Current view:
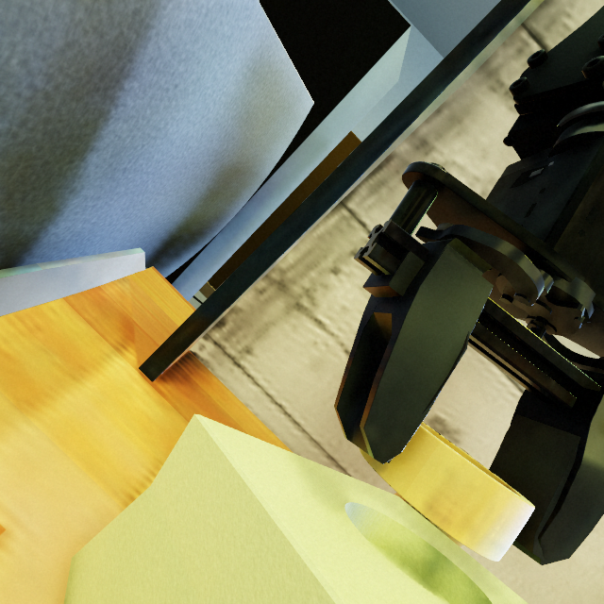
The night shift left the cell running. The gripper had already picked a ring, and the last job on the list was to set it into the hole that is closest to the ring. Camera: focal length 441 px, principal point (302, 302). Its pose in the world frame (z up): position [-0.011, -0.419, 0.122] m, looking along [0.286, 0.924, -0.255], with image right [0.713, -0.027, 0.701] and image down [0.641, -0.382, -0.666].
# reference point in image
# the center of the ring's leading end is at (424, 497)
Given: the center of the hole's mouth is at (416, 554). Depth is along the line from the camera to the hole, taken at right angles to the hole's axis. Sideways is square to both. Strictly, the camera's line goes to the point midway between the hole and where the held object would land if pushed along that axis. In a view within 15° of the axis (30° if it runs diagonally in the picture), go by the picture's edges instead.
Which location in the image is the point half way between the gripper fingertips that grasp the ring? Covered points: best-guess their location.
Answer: (431, 493)

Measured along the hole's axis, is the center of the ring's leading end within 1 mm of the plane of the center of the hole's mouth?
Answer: no

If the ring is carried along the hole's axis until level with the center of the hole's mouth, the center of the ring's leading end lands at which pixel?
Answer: (399, 544)

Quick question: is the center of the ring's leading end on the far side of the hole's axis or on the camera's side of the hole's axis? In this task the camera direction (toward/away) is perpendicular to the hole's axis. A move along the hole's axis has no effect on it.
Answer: camera's side

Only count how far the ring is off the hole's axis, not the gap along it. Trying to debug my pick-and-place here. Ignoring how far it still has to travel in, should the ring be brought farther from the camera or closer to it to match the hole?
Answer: Farther

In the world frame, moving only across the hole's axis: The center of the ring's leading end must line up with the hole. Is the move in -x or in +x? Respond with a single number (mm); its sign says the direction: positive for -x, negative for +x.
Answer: -5.2

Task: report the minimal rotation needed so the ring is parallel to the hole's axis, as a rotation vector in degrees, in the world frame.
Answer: [-5, -3, 0]

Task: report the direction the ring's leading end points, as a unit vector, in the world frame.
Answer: [0.10, -0.32, -0.94]

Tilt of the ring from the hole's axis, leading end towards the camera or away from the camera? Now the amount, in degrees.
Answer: away, 2°

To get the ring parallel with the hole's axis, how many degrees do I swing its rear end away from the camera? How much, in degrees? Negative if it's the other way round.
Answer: 2

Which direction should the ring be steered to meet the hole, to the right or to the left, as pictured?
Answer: It should be steered to the right.

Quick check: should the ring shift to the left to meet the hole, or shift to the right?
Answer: It should shift to the right.

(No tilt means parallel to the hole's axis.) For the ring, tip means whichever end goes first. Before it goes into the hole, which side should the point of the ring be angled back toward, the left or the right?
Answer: It should be angled back toward the right.
